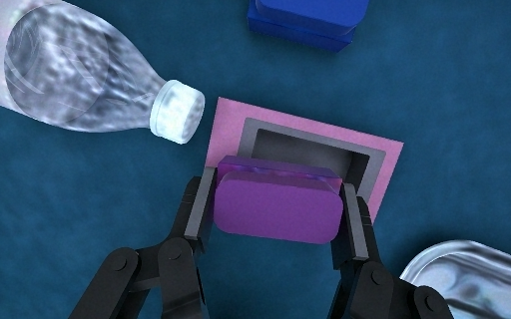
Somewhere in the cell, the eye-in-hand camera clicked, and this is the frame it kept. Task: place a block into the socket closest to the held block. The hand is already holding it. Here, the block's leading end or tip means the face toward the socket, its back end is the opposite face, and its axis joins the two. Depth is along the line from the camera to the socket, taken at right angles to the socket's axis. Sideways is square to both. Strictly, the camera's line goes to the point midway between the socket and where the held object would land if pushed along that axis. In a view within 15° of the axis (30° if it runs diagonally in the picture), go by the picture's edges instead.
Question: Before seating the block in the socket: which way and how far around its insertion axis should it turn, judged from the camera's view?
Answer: clockwise 6°

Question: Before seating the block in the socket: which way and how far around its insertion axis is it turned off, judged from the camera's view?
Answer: counterclockwise 6°

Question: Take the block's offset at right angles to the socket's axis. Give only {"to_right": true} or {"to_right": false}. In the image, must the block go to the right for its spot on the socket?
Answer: {"to_right": true}

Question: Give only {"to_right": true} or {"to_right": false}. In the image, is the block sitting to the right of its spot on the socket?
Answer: {"to_right": false}

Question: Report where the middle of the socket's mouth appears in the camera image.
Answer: (306, 171)

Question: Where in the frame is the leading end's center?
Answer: (274, 186)

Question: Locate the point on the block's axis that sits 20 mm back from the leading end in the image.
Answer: (276, 199)

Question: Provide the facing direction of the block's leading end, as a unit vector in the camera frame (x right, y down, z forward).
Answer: [0.02, -0.21, 0.98]

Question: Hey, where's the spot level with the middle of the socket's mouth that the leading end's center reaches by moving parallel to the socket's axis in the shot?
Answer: (273, 184)

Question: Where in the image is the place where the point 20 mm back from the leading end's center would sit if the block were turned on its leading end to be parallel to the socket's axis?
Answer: (277, 199)

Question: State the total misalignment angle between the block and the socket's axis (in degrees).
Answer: 1
